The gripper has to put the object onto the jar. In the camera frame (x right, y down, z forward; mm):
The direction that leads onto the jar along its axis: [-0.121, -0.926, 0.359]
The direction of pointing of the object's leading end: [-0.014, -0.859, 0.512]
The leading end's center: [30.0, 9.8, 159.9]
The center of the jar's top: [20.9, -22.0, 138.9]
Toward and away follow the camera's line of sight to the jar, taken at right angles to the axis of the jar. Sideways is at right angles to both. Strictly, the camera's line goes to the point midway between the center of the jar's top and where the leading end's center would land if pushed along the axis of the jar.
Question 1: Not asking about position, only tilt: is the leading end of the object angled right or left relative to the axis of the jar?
Right
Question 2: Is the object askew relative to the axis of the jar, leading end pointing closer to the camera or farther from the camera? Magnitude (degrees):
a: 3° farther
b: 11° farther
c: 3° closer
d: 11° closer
b
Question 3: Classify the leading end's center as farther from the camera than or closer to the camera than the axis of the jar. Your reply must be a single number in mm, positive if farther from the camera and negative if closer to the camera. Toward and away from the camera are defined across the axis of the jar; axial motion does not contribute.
+31.7
